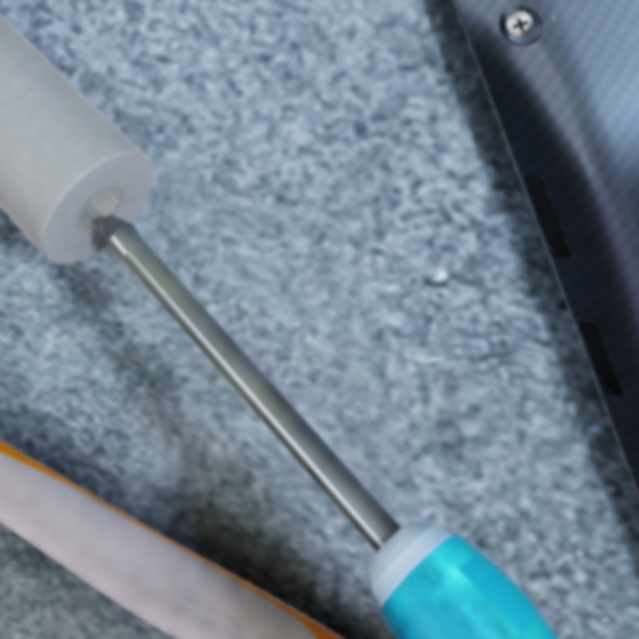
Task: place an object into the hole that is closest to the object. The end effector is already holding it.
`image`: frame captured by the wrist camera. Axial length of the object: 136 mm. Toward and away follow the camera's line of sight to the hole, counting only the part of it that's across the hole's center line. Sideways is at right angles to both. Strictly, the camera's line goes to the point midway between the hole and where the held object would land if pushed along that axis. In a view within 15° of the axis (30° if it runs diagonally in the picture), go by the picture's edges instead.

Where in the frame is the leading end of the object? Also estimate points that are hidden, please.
(106, 220)
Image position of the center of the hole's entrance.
(99, 209)
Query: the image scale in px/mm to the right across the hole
7.6
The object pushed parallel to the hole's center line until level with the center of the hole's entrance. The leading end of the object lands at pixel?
(96, 209)
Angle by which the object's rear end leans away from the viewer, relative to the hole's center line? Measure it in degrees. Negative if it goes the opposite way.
+3
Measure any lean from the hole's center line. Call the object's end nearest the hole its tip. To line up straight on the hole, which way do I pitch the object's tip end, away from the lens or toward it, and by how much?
Away from the lens, 3°
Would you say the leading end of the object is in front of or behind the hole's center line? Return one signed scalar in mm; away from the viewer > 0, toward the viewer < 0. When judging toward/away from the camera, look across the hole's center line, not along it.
-0.6
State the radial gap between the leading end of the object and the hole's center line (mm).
0.7
